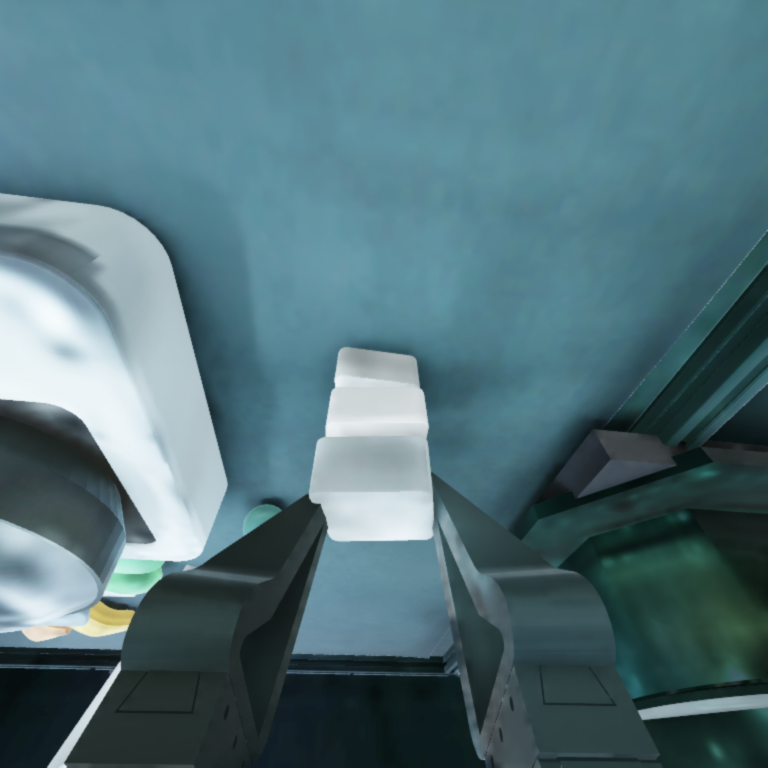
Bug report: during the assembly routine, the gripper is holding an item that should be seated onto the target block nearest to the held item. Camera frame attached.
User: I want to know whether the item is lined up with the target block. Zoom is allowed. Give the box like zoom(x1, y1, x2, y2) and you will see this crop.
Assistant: zoom(280, 400, 470, 590)
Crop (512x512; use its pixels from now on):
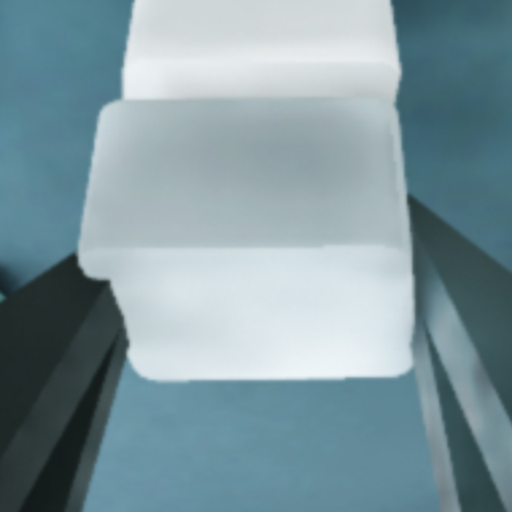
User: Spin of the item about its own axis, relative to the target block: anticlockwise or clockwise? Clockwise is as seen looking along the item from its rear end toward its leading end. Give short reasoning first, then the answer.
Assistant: Across its leading end, its midline runs from (126, 179) to (403, 168)
Matched to the target block, that would run from (124, 171) to (402, 175)
So it's rolled about 6° anticlockwise
Answer: anticlockwise
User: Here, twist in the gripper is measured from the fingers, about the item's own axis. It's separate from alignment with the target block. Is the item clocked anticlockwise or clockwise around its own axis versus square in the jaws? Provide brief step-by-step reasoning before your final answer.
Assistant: Across its leading end, its midline runs from (126, 179) to (403, 168)
Square in the fingers, that would run from (124, 171) to (402, 176)
So it's rolled about 6° anticlockwise
Answer: anticlockwise
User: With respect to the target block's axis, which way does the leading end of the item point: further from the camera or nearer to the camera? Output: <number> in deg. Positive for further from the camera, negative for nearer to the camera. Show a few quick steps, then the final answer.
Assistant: If it were straight, the item would be seen about 53° from end-on
It's seen about 59° from end-on
Its rear end leans 59 - 53 = 6° further from the camera, so its leading end points nearer to the camera
Answer: -6
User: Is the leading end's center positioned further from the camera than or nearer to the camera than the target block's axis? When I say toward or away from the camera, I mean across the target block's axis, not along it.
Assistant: nearer
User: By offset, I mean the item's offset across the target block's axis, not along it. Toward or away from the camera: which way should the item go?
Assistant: Away from the camera
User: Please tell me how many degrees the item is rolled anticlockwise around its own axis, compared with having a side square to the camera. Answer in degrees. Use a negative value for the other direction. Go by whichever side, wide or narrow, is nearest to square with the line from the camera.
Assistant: 6
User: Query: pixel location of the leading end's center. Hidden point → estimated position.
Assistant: (263, 173)
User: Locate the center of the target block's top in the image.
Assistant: (252, 152)
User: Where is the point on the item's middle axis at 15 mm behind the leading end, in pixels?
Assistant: (261, 273)
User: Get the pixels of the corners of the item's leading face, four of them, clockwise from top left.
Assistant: (94, 97), (403, 83), (402, 236), (152, 245)
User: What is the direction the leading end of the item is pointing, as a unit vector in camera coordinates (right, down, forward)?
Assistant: [0.01, -0.72, 0.69]
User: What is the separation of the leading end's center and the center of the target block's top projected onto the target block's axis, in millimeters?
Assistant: 7.9 mm
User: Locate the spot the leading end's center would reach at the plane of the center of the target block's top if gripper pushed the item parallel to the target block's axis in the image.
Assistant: (264, 130)
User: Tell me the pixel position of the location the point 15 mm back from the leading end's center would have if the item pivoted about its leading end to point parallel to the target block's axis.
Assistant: (262, 267)
